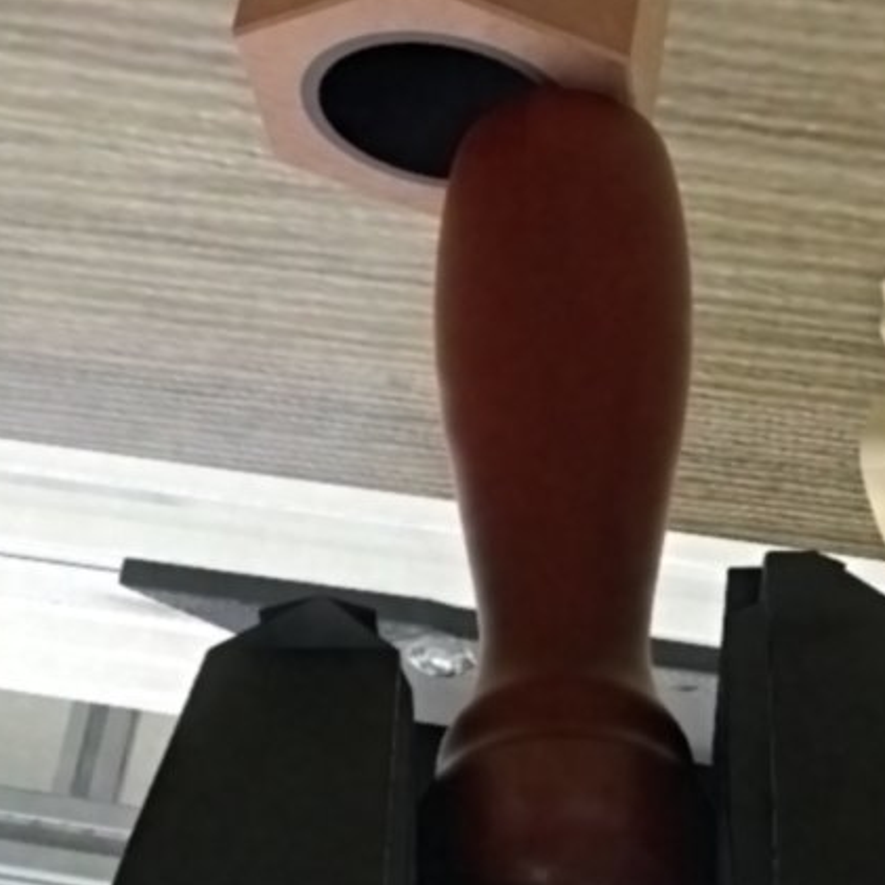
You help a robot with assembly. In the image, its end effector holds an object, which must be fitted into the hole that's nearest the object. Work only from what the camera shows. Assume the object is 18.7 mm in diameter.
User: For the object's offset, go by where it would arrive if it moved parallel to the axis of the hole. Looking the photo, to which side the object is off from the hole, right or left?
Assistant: Right

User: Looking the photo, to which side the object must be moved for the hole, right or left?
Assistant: Left

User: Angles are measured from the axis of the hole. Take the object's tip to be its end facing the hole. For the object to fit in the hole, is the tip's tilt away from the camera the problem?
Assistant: Yes

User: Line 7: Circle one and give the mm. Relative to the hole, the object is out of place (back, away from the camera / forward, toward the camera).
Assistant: Forward, toward the camera, 1 mm

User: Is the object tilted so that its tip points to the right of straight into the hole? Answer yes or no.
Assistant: no
